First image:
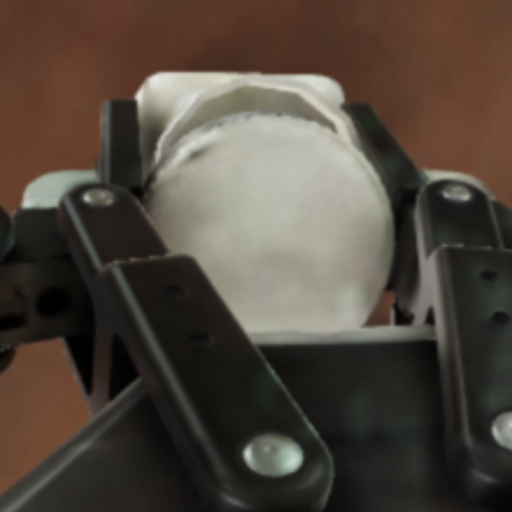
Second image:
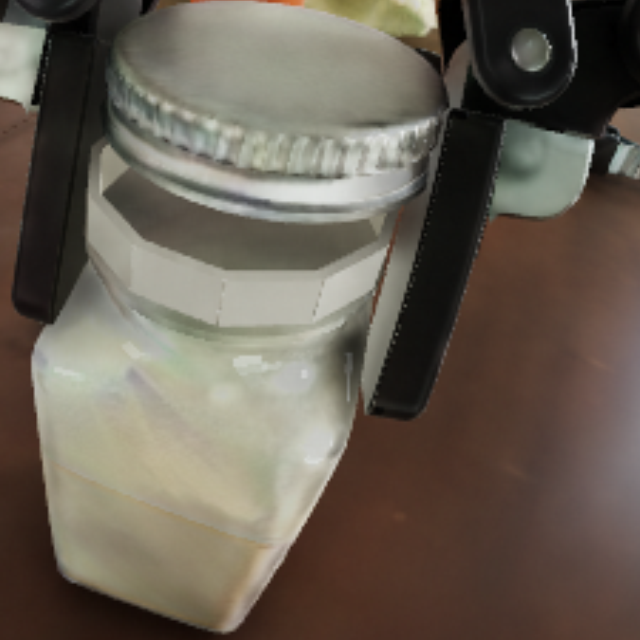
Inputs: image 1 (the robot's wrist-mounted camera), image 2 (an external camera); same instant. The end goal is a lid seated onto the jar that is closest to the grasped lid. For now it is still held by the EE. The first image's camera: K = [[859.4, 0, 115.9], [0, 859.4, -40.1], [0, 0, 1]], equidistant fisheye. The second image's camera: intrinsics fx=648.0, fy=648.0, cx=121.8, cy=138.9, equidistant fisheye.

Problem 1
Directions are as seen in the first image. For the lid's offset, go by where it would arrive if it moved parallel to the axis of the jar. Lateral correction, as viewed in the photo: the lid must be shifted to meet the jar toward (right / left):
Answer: Right
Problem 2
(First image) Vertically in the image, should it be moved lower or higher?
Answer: Higher
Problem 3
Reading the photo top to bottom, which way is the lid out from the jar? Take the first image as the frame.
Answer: Toward the bottom
